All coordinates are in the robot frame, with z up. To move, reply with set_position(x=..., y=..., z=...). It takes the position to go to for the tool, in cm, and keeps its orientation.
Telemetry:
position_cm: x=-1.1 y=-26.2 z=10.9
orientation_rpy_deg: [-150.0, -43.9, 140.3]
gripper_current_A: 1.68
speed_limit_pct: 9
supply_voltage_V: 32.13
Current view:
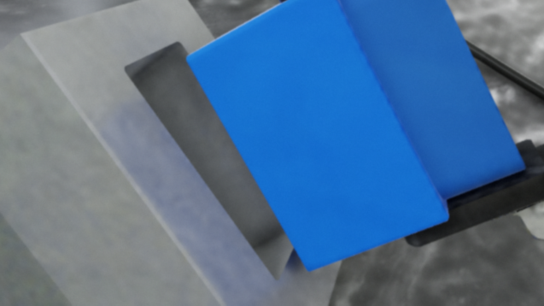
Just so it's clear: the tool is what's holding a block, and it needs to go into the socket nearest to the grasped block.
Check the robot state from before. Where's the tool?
x=-1.1 y=-26.2 z=10.9

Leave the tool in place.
set_position(x=-1.1, y=-26.2, z=10.9)
